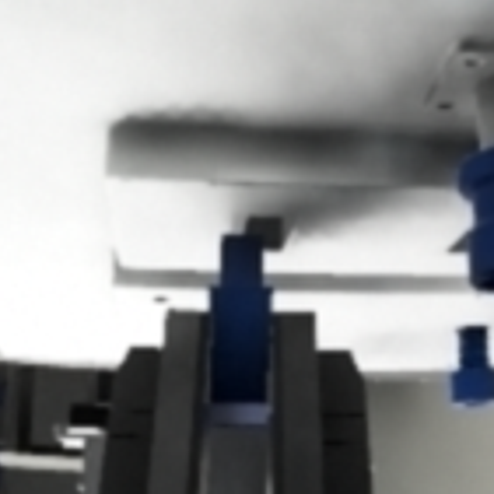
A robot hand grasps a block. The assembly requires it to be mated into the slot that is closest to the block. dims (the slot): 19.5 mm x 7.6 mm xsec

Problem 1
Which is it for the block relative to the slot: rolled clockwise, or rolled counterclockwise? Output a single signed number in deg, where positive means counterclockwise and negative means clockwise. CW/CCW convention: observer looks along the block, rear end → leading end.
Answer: +5.2
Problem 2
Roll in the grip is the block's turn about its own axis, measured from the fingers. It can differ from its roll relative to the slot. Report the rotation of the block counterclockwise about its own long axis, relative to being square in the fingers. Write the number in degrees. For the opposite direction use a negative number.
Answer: +0.7
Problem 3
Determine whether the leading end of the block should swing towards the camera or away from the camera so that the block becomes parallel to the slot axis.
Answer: towards
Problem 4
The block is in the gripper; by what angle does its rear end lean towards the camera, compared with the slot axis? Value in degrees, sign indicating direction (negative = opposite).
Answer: +13.8
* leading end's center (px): (242, 262)
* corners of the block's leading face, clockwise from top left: (221, 234), (263, 234), (262, 287), (224, 287)
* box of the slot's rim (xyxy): [238, 216, 298, 251]
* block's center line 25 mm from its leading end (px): (238, 408)
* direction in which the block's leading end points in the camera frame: [0.03, -0.78, 0.62]
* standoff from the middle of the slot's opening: 3.9 mm
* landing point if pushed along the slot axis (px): (243, 239)
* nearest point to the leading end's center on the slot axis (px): (266, 258)
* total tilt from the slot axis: 13.8 degrees
